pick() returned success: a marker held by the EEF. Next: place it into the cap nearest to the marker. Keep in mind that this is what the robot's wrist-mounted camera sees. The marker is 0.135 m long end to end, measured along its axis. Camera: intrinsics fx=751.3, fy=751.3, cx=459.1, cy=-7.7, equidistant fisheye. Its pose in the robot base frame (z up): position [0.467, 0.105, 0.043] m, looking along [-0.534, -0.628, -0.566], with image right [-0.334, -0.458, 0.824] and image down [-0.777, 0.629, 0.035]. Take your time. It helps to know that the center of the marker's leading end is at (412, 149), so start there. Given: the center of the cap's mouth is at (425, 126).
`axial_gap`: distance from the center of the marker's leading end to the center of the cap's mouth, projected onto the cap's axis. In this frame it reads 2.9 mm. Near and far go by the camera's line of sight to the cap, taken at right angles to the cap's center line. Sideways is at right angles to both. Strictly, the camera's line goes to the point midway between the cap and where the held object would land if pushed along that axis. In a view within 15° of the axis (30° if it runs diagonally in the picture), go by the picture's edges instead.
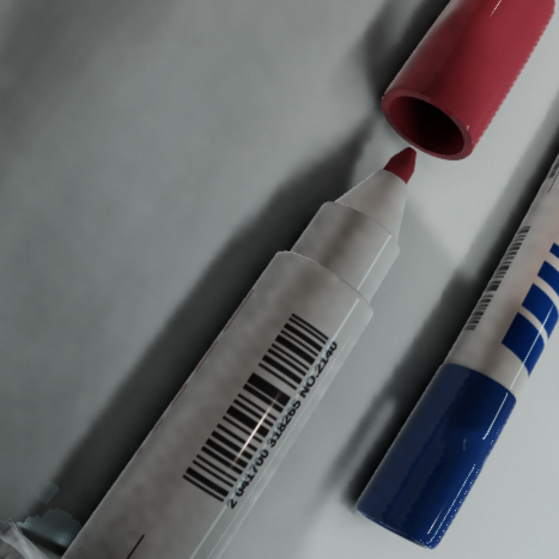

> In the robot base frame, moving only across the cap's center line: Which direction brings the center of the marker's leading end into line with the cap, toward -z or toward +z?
+z
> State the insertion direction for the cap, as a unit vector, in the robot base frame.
[0.00, -1.00, 0.00]
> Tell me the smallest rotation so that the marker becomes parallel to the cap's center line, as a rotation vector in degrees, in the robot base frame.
[0, 0, -1]
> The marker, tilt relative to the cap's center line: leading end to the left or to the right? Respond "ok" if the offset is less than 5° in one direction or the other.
ok
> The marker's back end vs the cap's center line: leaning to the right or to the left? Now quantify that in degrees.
1° right
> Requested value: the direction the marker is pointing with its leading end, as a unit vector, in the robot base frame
[0.02, -1.00, 0.00]
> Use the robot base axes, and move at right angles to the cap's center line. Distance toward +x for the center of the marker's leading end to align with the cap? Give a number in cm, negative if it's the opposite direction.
0.2
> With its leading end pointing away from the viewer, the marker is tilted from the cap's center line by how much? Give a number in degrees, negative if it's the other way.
-1
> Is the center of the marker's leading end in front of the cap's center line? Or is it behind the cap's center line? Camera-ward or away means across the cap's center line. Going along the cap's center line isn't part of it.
behind
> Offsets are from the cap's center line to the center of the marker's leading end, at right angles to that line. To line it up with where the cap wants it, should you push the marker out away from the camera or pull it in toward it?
Pull in
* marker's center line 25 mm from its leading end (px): (318, 293)
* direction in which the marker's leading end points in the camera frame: [0.45, -0.64, 0.62]
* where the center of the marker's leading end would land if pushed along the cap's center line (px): (422, 134)
